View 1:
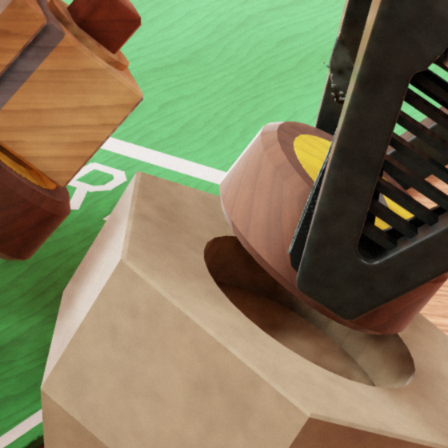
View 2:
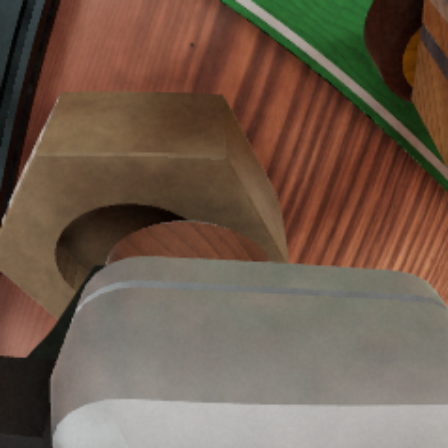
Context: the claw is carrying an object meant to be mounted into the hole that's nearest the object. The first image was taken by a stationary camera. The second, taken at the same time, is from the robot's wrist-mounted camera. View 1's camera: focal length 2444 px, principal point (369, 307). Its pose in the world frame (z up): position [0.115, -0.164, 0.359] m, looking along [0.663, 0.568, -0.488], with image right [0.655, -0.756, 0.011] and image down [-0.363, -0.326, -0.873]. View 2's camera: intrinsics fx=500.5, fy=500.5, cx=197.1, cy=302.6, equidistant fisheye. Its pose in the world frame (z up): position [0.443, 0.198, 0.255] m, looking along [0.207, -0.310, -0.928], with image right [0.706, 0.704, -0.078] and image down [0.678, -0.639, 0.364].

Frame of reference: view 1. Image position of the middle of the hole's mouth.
(310, 310)
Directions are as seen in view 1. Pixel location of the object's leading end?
(308, 260)
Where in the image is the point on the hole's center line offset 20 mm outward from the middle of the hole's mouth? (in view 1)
(359, 235)
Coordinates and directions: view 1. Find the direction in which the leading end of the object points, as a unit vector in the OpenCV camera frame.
[-0.61, 0.73, 0.32]
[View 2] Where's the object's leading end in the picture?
(189, 269)
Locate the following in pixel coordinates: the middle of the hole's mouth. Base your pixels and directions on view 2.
(135, 264)
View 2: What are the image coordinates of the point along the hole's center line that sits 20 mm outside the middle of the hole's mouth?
(129, 315)
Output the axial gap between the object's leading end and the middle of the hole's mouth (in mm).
3.4 mm
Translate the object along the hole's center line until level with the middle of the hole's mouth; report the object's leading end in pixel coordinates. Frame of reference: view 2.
(189, 261)
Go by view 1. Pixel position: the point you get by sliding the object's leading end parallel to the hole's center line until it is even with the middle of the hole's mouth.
(300, 273)
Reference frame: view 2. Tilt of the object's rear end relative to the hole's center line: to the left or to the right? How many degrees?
left, 1 degree
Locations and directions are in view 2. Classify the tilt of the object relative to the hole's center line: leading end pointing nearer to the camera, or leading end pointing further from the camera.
nearer
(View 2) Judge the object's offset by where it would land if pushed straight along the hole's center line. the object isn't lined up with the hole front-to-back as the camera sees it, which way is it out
forward, toward the camera
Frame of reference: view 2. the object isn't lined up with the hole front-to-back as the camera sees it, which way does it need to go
back, away from the camera
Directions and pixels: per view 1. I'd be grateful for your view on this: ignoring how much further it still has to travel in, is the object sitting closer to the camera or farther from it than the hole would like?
farther
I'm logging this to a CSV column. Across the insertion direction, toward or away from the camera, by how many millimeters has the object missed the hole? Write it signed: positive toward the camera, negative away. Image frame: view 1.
-16.5
